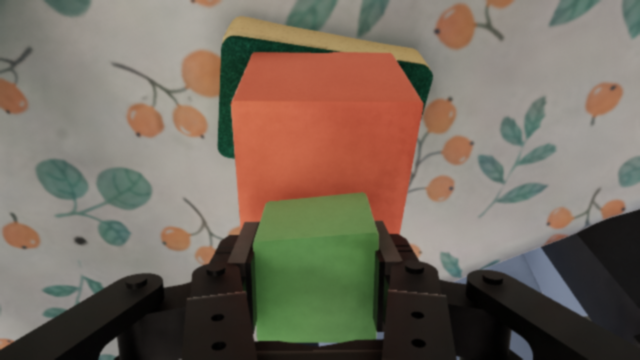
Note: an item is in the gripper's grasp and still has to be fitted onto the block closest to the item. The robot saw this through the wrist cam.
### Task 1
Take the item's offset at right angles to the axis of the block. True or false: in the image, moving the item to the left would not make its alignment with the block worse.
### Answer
False
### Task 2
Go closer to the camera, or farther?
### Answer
Closer.
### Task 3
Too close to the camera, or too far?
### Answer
Too far.
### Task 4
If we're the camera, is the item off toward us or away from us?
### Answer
away from us
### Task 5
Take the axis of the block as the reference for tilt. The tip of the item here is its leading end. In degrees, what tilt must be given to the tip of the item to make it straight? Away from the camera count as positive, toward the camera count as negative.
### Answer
-16°
